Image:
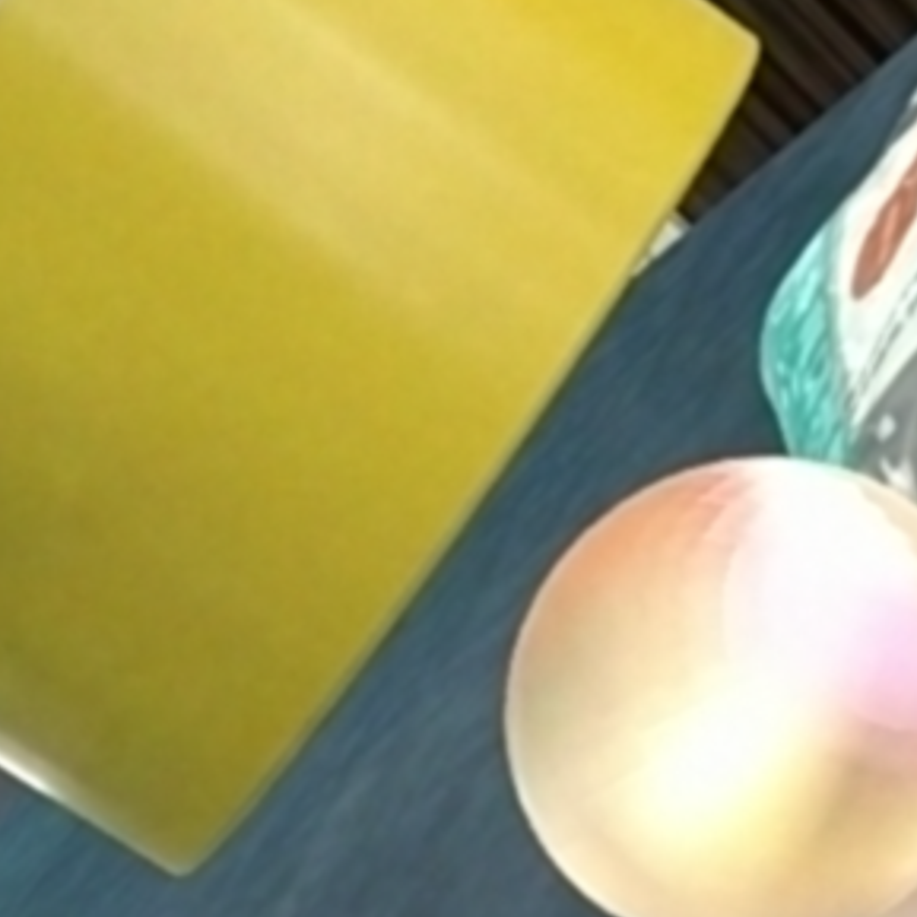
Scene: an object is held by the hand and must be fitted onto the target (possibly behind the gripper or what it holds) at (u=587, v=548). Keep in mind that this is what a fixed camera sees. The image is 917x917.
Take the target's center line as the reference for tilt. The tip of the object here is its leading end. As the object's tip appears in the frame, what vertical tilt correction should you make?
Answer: Tip tilted down
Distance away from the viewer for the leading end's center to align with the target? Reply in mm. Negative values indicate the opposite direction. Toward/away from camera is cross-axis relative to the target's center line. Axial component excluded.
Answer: -7.2
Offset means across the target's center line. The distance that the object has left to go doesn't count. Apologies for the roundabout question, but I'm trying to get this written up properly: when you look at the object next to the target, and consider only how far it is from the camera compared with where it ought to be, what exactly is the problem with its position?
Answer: It's too far from the camera
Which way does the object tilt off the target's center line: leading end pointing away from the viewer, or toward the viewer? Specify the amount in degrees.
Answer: 5 degrees toward
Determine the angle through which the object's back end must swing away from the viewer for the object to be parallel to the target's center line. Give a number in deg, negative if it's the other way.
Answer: -5
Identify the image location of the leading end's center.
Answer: [474, 442]
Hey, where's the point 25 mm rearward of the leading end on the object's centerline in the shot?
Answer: [273, 304]
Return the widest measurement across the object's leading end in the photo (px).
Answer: 1019
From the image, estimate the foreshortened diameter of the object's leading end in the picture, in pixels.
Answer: 64
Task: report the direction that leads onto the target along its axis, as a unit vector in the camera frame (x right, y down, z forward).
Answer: [0.71, 0.67, 0.20]
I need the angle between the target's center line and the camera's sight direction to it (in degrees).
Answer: 77
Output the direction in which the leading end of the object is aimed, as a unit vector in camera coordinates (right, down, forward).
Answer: [0.81, 0.57, 0.13]
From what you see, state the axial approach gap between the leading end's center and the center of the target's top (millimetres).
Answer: 14.9
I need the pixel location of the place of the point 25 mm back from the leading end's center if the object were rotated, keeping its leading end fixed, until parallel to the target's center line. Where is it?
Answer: [293, 279]
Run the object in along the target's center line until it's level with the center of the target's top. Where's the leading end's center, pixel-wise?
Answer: [577, 535]
